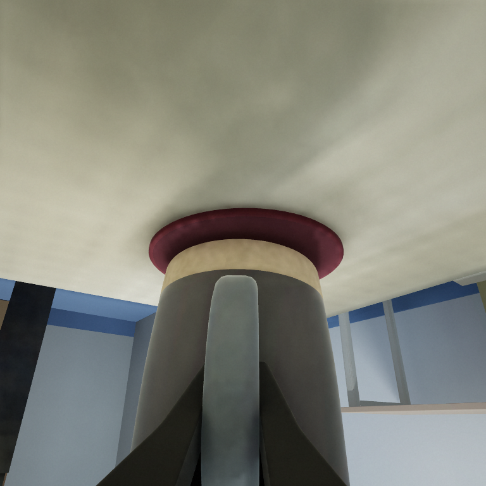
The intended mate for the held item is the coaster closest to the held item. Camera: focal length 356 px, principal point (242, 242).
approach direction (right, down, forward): [0.01, -0.89, 0.45]
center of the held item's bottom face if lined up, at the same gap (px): (245, 273)
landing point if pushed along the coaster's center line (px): (242, 268)
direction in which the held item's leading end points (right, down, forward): [0.02, -0.84, 0.54]
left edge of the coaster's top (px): (150, 262)
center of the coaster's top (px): (245, 262)
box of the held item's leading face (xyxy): [166, 237, 318, 307]
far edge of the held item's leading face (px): (242, 307)
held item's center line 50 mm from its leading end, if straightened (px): (241, 387)
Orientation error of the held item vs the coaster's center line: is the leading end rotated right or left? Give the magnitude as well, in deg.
right, 1°
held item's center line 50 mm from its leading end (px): (240, 386)
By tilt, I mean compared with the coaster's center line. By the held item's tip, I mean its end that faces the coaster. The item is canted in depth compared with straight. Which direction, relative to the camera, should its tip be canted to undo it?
Toward the camera
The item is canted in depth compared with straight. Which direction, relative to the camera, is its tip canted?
Away from the camera
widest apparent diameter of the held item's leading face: 151 px
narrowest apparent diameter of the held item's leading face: 70 px
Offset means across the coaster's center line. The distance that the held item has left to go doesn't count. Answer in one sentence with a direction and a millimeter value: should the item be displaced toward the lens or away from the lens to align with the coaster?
It should be displaced 7.2 mm toward the lens.
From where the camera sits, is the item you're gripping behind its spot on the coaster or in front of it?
Behind
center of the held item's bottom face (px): (242, 278)
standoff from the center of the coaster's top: 5.4 mm
